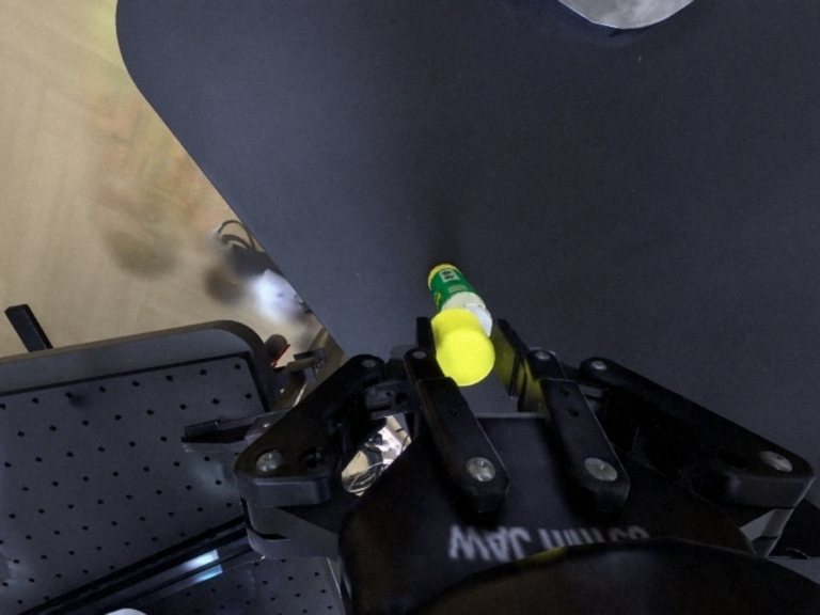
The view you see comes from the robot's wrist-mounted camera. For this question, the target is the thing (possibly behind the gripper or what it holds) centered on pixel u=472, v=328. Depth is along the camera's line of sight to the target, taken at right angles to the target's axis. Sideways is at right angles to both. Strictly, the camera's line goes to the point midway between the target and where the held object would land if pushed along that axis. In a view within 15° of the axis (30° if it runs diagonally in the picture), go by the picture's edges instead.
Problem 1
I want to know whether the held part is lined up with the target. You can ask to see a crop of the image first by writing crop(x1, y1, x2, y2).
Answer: crop(330, 260, 490, 420)
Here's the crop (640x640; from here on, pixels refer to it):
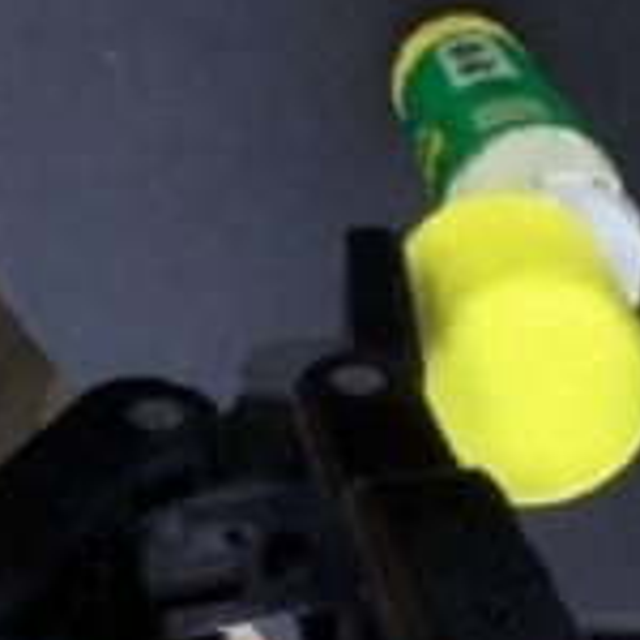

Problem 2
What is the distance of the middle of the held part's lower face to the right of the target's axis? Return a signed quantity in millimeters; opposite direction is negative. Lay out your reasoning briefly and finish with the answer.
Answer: Leading end at (498, 295), target at (567, 272)
Gap along the axis ≈ 10.0 mm
Pushed straight on, it lands at (486, 267)
Its miss has a component of 71.0 px left
Scale that way ≈ 6.88 px/mm
Offset = 71.0 / 6.88 = 10.3 mm
=> -10.3

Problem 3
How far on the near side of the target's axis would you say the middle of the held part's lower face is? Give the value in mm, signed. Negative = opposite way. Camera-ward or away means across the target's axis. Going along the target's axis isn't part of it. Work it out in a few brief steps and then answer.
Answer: Leading end at (498, 295), target at (567, 272)
Gap along the axis ≈ 10.0 mm
Pushed straight on, it lands at (486, 267)
Its miss has a component of 39.5 px to the near side
Scale that way ≈ 6.24 px/mm
Offset = 39.5 / 6.24 = 6.3 mm
=> 6.3

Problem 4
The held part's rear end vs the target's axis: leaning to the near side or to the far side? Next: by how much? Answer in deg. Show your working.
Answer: If it were straight, the held part would be seen about 26° from end-on
It's seen about 26° from end-on
Its rear end leans 26 - 26 = 0°
=> 0°
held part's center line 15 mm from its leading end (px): (516, 345)
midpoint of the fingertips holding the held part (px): (515, 299)
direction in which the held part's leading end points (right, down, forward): [-0.03, -0.34, 0.94]
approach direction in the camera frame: [-0.04, -0.33, 0.94]
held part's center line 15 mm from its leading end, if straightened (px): (518, 343)
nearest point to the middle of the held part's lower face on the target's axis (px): (583, 300)
